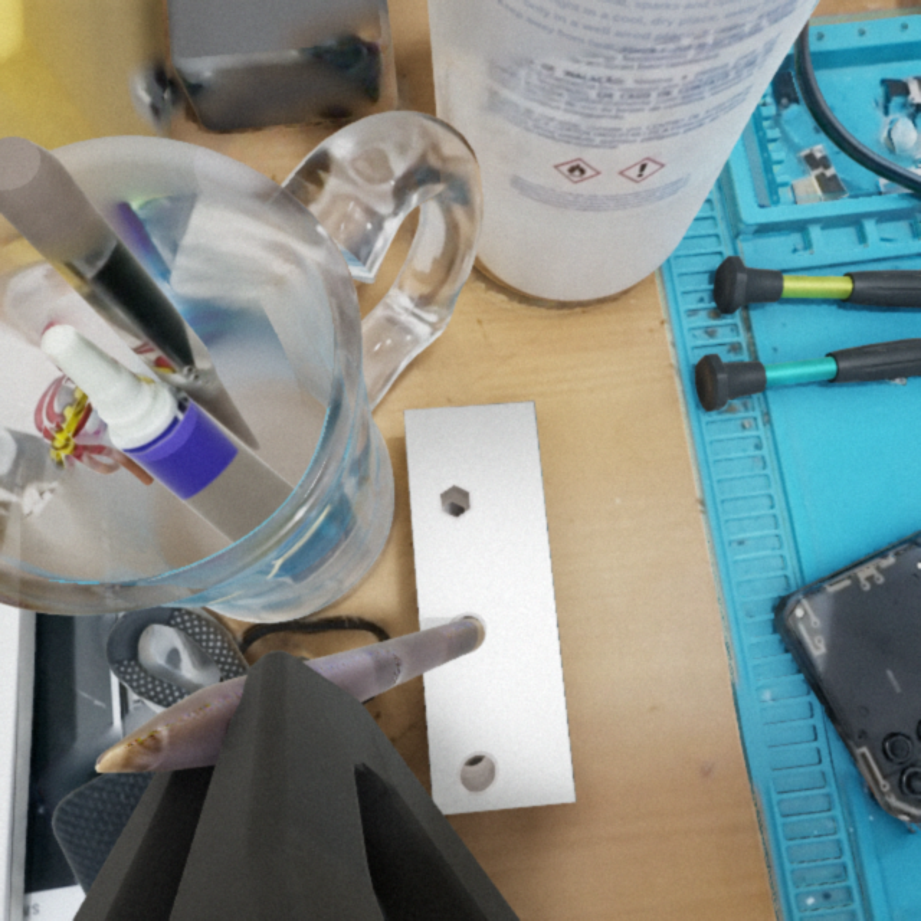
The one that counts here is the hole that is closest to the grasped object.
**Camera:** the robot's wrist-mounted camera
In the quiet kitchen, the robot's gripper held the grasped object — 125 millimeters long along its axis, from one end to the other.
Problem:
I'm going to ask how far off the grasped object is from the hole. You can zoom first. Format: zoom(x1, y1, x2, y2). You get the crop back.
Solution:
zoom(400, 530, 550, 680)
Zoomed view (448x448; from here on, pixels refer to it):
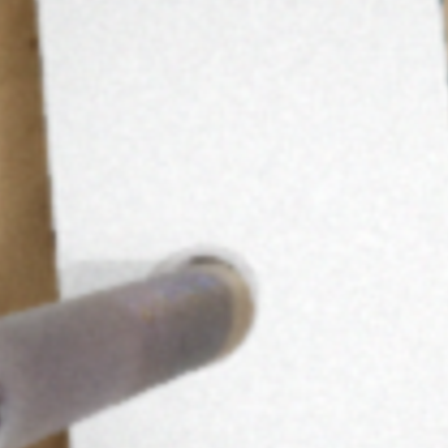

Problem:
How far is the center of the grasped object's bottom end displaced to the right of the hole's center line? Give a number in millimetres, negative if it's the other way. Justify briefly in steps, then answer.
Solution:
Leading end at (209,312), hole at (198,307)
Gap along the axis ≈ 18.0 mm
Pushed straight in, it lands at (200,305)
Its miss has a component of 1.6 px to the right
Scale that way ≈ 12.07 px/mm
Offset = 1.6 / 12.07 = 0.1 mm
=> 0.1

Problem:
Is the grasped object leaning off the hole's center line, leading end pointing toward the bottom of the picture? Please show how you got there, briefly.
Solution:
Leading end at (209,312)
50 mm back along its center line: (11,383)
If it were straight, that would be at (250,341)
The difference has a component of 42.7 px toward the bottom of the picture
At about 18.61 px/mm, that's 42.7 / 18.61 = 2.3 mm
Its back end leans asin(2.3 / 50) = 3° that way, so its leading end points toward the top of the picture
=> No

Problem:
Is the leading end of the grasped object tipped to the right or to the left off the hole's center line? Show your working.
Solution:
Leading end at (209,312)
50 mm back along its center line: (11,383)
If it were straight, that would be at (250,341)
The difference has a component of 238.3 px to the left
At about 18.29 px/mm, that's 238.3 / 18.29 = 13.0 mm
Its back end leans asin(13.0 / 50) = 15° that way, so its leading end points to the right
=> Right

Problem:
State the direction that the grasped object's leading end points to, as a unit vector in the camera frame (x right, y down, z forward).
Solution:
[0.23, 0.14, 0.96]

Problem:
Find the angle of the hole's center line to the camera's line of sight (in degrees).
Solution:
3
